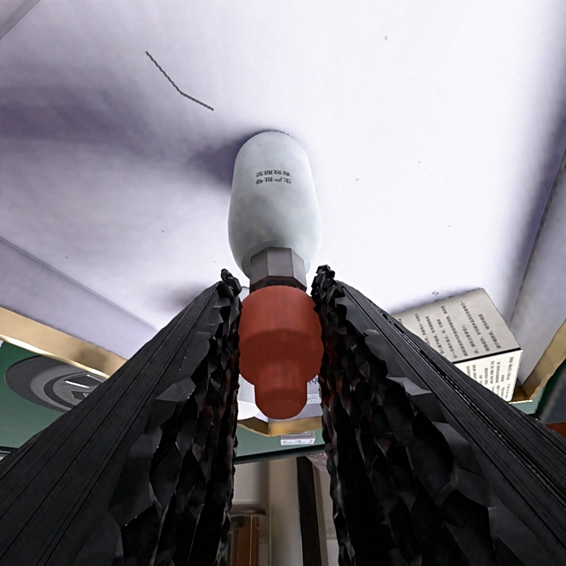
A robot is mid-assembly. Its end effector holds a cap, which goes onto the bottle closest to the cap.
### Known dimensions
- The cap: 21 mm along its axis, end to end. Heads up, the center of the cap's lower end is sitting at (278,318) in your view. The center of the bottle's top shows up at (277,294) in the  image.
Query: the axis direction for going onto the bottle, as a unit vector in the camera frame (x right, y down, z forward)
[-0.03, -0.77, 0.63]
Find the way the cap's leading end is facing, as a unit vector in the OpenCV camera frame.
[-0.04, -0.62, 0.79]
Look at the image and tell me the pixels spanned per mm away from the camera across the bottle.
2.5
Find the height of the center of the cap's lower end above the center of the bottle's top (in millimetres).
6.5
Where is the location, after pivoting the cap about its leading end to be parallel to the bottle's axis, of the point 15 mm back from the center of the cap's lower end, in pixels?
(280,385)
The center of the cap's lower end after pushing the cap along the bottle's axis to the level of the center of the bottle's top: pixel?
(277,295)
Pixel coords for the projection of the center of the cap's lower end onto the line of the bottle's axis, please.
(278,317)
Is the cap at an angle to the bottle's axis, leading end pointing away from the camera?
yes
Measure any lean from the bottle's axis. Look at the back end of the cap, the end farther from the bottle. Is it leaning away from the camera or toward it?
Toward it
